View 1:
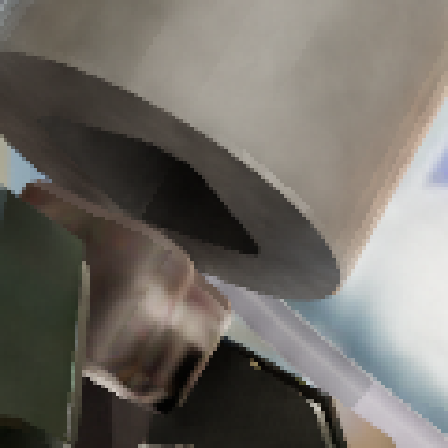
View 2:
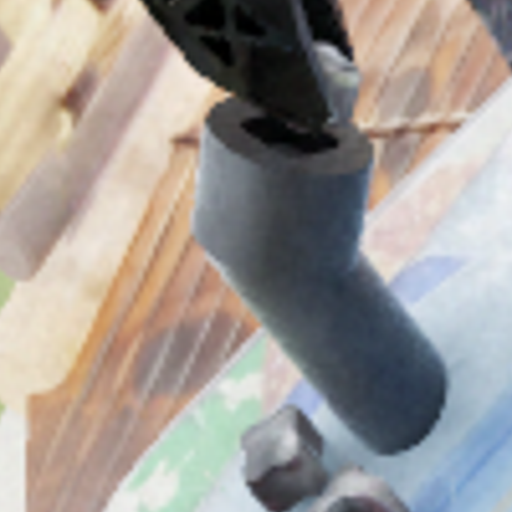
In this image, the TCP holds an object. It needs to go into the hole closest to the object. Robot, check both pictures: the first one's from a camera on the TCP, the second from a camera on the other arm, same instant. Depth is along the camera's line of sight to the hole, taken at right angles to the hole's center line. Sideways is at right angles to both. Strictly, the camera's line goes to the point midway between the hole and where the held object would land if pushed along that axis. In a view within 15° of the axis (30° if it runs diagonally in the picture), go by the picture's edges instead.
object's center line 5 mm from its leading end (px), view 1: (107, 288)

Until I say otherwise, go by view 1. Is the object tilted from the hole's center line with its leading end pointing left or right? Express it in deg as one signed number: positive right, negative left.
+1
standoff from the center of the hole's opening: 4.7 mm

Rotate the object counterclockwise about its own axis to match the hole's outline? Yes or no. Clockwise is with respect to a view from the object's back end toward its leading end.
yes

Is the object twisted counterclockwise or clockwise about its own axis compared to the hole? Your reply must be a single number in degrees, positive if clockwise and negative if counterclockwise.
+6

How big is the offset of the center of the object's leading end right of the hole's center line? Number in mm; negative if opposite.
+1.6

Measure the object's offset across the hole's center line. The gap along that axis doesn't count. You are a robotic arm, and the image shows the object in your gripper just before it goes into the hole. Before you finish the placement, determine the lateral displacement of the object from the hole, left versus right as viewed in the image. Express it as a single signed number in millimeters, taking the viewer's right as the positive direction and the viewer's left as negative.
+1.6 mm
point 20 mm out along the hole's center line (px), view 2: (304, 43)
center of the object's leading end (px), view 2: (303, 111)
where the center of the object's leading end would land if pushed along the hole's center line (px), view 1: (160, 201)

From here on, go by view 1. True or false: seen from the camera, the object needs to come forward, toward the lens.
True

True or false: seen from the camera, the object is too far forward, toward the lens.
False
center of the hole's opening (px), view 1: (150, 187)
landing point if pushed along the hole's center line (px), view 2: (300, 132)
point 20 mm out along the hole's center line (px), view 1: (37, 372)

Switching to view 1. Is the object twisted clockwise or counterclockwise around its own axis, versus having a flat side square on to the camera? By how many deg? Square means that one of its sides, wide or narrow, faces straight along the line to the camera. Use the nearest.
counterclockwise, 36°

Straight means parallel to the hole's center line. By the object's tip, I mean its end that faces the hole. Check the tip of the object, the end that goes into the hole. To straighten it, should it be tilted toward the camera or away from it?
Away from it

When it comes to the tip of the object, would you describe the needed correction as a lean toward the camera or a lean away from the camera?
Away
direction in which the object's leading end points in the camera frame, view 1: [0.51, -0.84, 0.19]
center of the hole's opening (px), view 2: (290, 134)
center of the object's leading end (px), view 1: (135, 243)
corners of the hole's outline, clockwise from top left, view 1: (23, 108), (182, 150), (273, 263), (125, 215)

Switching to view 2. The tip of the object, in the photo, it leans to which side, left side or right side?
left

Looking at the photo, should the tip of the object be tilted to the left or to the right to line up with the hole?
To the right.
